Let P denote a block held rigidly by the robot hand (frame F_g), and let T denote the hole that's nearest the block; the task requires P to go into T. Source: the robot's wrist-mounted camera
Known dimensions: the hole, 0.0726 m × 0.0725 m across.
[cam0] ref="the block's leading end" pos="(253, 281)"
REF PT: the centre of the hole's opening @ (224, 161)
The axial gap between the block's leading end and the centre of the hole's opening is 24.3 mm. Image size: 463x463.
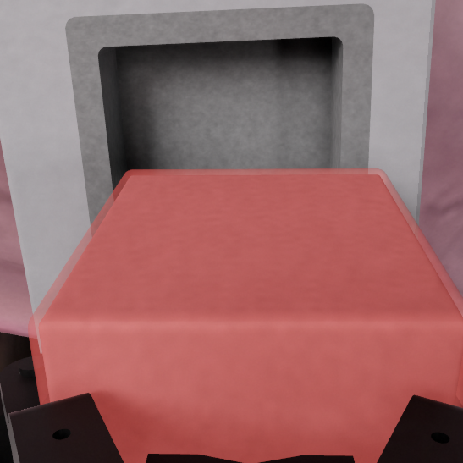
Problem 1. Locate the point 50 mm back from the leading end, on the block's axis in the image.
(252, 404)
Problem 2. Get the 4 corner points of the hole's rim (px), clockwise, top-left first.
(94, 46), (343, 36), (338, 263), (122, 269)
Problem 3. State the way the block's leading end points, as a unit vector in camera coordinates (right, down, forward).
[0.03, -0.39, 0.92]
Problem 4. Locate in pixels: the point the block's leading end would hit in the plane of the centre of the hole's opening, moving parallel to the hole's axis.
(252, 246)
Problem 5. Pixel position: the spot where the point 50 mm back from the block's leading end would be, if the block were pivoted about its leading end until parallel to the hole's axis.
(255, 394)
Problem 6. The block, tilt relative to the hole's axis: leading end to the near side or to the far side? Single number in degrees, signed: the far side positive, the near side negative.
-3
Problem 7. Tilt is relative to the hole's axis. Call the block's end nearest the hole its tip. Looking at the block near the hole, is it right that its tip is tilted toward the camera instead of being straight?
Yes
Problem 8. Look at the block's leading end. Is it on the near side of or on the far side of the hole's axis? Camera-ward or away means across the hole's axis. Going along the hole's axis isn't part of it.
Far side
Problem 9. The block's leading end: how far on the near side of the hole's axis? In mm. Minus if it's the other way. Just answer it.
-28.7
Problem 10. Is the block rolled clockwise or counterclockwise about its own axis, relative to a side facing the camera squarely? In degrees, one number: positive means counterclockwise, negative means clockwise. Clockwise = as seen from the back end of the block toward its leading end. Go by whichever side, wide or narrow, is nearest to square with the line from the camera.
0
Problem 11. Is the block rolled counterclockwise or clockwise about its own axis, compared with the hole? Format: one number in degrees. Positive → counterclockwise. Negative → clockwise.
-2
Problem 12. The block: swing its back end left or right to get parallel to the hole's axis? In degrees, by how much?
Right, 1 degree
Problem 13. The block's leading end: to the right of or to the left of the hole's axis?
Right
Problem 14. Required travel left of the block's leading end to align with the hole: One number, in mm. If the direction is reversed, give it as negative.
10.2
